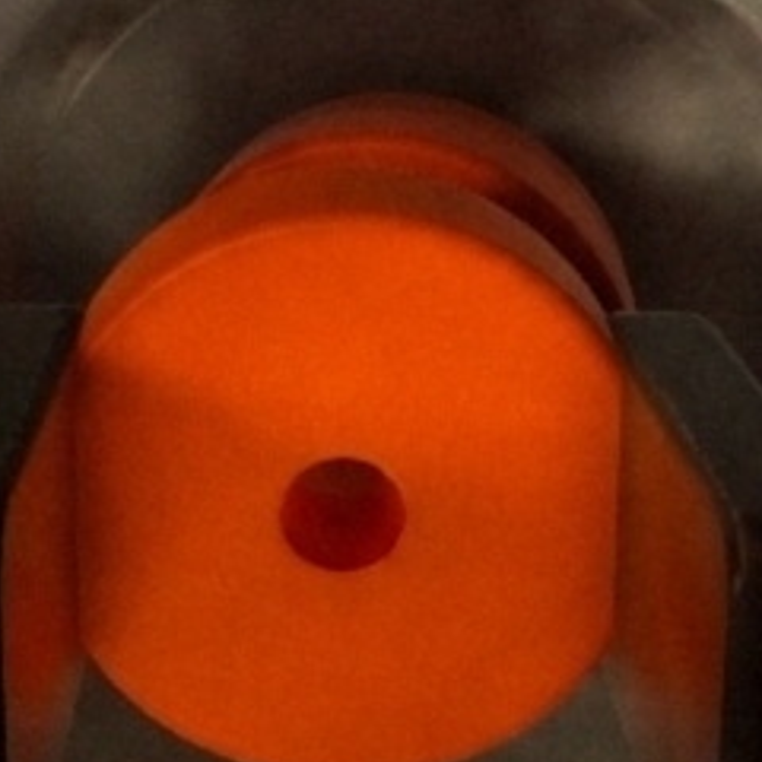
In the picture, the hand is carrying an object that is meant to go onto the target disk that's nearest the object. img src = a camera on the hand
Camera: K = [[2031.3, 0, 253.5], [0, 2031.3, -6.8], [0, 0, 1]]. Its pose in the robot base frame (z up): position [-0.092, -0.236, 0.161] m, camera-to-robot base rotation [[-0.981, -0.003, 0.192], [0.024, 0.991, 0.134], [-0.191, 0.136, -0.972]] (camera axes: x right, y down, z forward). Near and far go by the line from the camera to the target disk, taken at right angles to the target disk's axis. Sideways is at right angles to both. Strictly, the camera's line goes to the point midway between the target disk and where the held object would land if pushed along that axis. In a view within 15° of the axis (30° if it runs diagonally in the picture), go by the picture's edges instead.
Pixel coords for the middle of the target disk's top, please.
(375, 389)

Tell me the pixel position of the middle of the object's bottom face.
(343, 436)

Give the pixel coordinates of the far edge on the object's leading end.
(241, 678)

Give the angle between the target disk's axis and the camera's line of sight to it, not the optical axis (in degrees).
20°

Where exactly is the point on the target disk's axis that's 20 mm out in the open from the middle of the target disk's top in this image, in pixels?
(332, 495)

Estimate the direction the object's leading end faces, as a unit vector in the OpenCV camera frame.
[0.02, -0.22, 0.97]

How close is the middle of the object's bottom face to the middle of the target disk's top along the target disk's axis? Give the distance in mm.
14 mm

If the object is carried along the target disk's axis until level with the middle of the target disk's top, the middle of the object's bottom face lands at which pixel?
(372, 367)

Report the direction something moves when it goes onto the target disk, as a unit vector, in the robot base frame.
[0.00, 0.00, -1.00]

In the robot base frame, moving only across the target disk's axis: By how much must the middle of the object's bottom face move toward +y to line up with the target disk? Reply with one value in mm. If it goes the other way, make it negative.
2

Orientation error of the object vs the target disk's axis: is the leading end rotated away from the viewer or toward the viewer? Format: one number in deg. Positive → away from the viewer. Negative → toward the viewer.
-1

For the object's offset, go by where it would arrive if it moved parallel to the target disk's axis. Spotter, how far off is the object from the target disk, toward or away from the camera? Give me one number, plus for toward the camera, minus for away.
+1 mm

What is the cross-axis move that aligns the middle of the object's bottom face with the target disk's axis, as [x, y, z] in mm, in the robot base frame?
[-0.1, 1.6, 0.0]

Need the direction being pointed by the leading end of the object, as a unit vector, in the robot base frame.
[0.17, -0.09, -0.98]
